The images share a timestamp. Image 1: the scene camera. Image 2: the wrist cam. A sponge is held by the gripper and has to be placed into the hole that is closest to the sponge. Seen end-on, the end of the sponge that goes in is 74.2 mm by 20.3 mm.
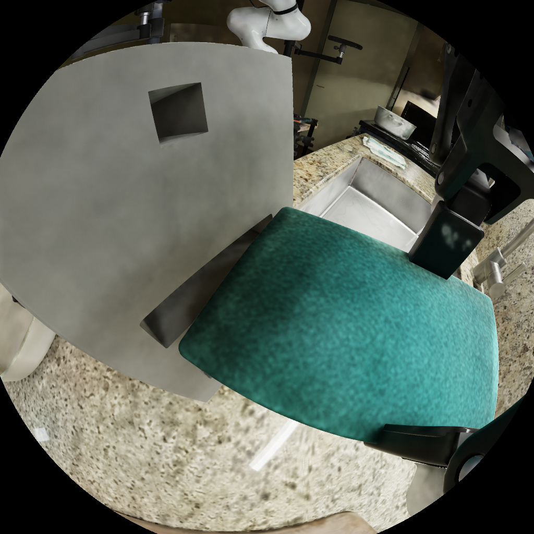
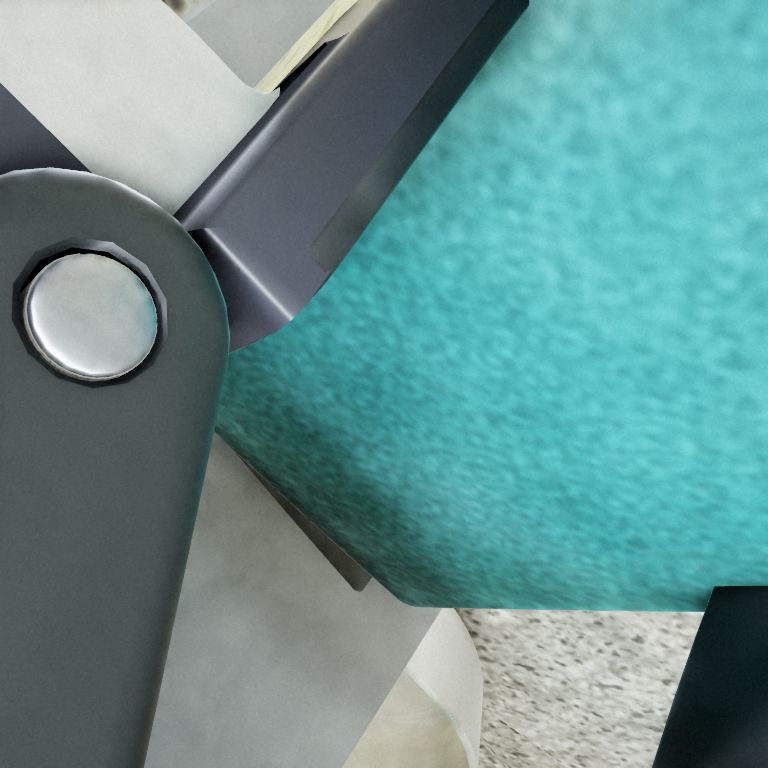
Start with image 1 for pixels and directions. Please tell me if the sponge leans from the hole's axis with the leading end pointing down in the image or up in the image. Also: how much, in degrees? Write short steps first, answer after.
Leading end at (242, 271)
50 mm back along its center line: (371, 325)
If it were straight, that would be at (371, 341)
The difference has a component of 15.9 px up in the image
At about 3.12 px/mm, that's 15.9 / 3.12 = 5.1 mm
Its rear end leans asin(5.1 / 50) = 6° that way, so its leading end points down in the image
So: Down, 6°
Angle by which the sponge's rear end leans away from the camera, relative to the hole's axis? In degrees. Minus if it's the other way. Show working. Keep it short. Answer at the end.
If it were straight, the sponge would be seen about 59° from end-on
It's seen about 69° from end-on
Its rear end leans 69 - 59 = 10° farther from the camera, so its leading end points closer to the camera
So: +10
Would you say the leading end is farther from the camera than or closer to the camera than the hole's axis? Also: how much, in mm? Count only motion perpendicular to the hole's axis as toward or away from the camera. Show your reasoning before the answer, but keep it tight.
Image 1: leading end at (242, 271), hole at (222, 272)
Image 2: leading end at (280, 422), hole at (273, 411)
Let g be the gap along the axis, d the offset away from image 1's camera, and s the offset downward in image 1
s ≈ -4.0 mm
In image 1 it looks 5.9 mm out along the axis: 0.81 g + 0.59 d + 0.02 s = 5.9
In image 2 it looks 1.6 mm across the axis (down is positive): -0.97 d + 0.25 s = 1.6
Solving: g = 9.3 mm, d = -2.7 mm
So: Closer, 2.7 mm
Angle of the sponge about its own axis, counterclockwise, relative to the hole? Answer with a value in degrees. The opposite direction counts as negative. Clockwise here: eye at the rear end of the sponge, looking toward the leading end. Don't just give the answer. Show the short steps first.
Across its leading end, its midline runs from (186, 353) to (280, 217)
Matched to the hole, that would run from (184, 352) to (280, 220)
So it's rolled about 3° counterclockwise
So: +3
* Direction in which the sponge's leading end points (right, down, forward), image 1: [-0.89, -0.37, 0.26]
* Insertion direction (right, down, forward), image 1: [-0.80, -0.41, 0.43]
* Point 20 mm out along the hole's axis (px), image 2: (345, 414)
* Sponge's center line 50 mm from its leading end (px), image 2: (509, 346)
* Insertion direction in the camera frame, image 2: [-0.64, 0.00, 0.77]
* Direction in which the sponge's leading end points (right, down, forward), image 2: [-0.60, 0.20, 0.78]
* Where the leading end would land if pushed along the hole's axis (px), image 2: (248, 420)
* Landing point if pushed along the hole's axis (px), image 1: (224, 261)
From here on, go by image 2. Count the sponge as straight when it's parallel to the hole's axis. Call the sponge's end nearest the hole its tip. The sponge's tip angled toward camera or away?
away
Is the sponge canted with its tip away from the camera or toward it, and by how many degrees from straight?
Tip away from the camera, 3°
